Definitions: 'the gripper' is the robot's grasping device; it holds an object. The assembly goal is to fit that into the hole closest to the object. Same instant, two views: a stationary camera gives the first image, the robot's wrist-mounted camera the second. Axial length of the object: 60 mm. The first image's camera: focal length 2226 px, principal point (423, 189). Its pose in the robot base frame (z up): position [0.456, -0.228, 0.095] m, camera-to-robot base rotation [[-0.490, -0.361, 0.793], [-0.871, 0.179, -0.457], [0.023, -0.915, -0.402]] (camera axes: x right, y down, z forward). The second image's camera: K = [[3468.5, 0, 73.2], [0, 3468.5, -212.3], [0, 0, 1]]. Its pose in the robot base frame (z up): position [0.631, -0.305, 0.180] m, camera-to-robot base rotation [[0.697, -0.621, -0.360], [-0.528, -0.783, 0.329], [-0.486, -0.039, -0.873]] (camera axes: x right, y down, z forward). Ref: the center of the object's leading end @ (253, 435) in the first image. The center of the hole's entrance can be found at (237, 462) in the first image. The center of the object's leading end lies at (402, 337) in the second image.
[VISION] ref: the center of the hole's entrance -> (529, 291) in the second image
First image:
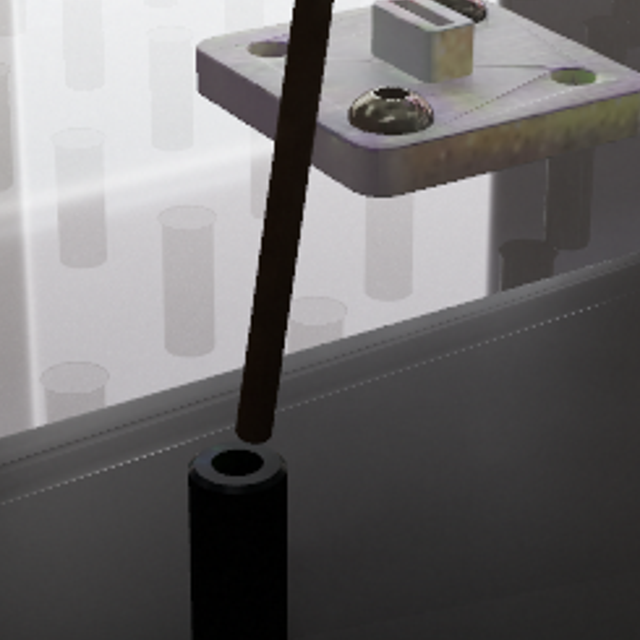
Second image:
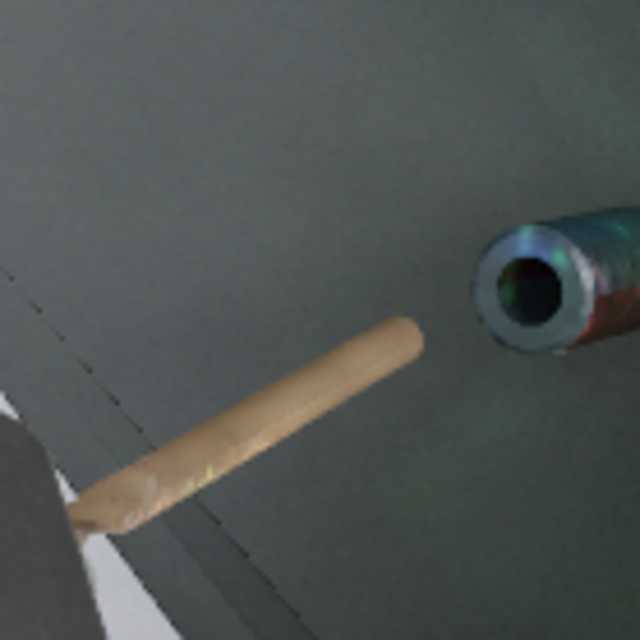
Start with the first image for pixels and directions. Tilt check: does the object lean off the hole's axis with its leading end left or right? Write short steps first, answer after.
Leading end at (253, 435)
20 mm back along its center line: (294, 144)
If it were straight, that would be at (250, 139)
The difference has a component of 43.9 px right
At about 17.1 px/mm, that's 43.9 / 17.1 = 2.6 mm
Its rear end leans asin(2.6 / 20) = 7° that way, so its leading end points left
Answer: Left

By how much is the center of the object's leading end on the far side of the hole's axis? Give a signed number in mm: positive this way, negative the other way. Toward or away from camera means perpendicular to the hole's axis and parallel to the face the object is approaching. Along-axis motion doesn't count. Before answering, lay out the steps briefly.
The first image: leading end at (253, 435), hole at (237, 462)
The second image: leading end at (402, 337), hole at (529, 291)
Let g be the gap along the axis, d the offset away from the first image's camera, and s the offset to the right in the first image
s ≈ 1.0 mm
In the first image it looks 1.6 mm out along the axis: 0.86 g + 0.51 d = 1.6
In the second image it looks 6.5 mm out along the axis: 0.38 g - 0.92 d + 0.04 s = 6.5
Solving: g = 4.8 mm, d = -5.0 mm
Answer: -5.0

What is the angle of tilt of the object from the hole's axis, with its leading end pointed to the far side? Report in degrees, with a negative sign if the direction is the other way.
1

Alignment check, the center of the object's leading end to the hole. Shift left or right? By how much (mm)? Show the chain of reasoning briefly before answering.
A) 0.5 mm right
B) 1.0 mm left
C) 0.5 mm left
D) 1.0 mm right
Leading end at (253, 435), hole at (237, 462)
Gap along the axis ≈ 4.9 mm
Pushed straight in, it lands at (253, 502)
Its miss has a component of 15.6 px right
Scale that way ≈ 15.65 px/mm
Offset = 15.6 / 15.65 = 1.0 mm
Answer: B
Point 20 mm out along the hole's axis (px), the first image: (234, 182)
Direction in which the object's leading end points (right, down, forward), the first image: [-0.15, 0.90, 0.40]
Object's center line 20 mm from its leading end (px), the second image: (224, 443)
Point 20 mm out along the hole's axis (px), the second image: (360, 331)
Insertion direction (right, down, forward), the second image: [0.49, 0.04, 0.87]
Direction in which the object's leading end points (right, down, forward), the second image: [0.47, -0.09, 0.88]
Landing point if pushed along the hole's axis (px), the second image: (442, 327)

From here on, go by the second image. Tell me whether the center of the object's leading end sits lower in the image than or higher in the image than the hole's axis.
Lower

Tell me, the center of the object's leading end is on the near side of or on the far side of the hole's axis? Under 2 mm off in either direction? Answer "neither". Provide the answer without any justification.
Far side

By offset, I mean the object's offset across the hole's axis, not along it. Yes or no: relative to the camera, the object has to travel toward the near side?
Yes
